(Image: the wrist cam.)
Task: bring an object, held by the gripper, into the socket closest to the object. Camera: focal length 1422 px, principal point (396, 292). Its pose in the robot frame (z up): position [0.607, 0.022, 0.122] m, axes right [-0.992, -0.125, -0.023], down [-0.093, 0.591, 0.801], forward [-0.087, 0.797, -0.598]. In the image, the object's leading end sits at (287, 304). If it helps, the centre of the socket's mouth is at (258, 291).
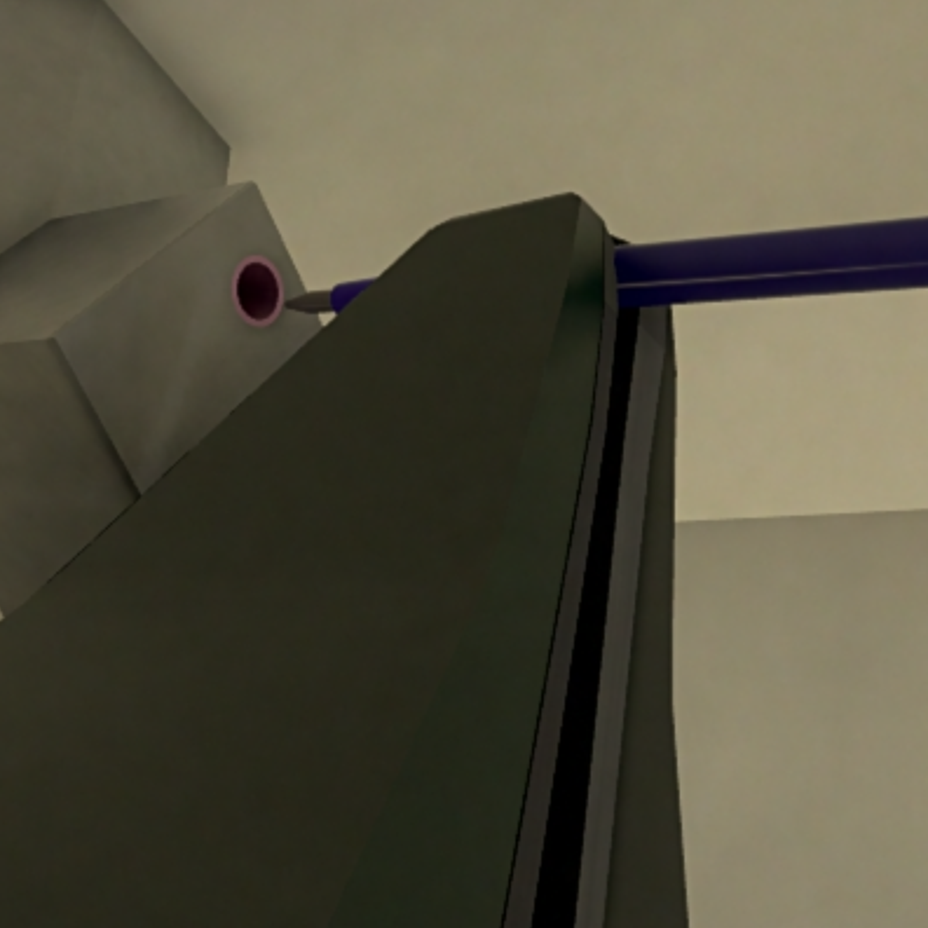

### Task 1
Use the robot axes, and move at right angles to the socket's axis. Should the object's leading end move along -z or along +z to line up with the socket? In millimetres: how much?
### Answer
4.5 mm -z
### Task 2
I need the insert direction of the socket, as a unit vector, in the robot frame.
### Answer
[0.69, 0.66, -0.30]
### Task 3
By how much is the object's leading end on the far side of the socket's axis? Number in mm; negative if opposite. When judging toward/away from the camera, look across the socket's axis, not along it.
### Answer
-6.4
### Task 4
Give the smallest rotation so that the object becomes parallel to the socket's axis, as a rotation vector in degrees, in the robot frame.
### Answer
[0, 0, 2]
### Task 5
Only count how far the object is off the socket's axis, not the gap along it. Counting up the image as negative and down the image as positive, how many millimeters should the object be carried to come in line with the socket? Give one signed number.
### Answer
-1.4 mm
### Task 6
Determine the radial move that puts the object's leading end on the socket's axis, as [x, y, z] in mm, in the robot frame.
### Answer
[-4.1, 2.3, -4.5]
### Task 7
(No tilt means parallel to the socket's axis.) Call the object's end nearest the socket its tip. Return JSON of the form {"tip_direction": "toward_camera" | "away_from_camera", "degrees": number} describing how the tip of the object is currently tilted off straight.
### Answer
{"tip_direction": "toward_camera", "degrees": 2}
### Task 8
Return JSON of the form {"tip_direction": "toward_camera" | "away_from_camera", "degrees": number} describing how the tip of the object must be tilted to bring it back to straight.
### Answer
{"tip_direction": "away_from_camera", "degrees": 2}
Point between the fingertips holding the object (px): (469, 268)
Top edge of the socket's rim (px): (254, 261)
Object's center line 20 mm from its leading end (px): (502, 286)
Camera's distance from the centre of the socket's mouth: 12.2 cm
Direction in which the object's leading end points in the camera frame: [-0.79, 0.07, 0.62]
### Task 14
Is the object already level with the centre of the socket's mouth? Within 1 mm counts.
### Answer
No
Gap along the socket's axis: 9.5 mm
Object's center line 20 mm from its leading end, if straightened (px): (496, 281)
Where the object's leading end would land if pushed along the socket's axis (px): (204, 313)
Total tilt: 2°
